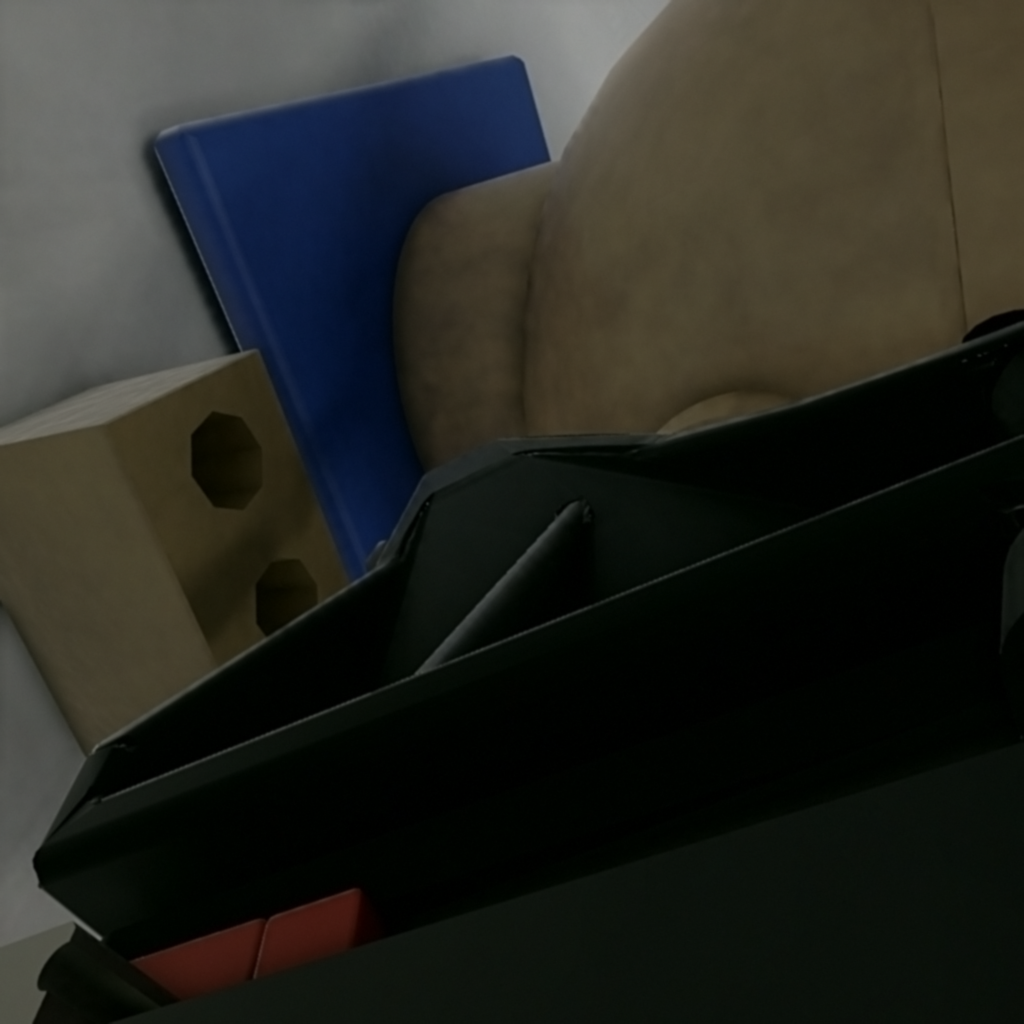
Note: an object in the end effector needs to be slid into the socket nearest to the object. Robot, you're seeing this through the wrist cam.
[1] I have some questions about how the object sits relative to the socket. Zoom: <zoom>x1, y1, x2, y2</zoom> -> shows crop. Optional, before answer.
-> <zoom>160, 470, 430, 740</zoom>
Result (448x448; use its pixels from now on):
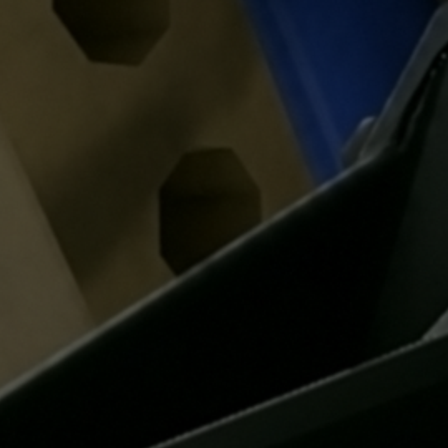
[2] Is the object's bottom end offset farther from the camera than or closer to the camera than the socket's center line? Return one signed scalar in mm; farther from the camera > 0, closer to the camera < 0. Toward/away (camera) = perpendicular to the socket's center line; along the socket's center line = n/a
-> 4.1
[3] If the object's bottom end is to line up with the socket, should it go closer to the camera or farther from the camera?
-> Closer
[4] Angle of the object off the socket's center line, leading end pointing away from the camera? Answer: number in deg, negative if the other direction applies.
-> 2
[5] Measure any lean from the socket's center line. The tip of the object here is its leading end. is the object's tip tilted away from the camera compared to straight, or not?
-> yes
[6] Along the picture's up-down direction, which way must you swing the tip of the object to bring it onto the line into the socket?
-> Upward
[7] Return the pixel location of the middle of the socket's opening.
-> (212, 221)
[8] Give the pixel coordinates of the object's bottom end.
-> (347, 161)
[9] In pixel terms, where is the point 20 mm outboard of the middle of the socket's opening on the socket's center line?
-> (401, 209)
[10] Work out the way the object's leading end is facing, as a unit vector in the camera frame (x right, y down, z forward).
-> [-0.83, 0.27, 0.48]
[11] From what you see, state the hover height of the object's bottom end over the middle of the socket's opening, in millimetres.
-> 11.9 mm
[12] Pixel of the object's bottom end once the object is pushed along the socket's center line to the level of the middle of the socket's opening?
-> (240, 171)
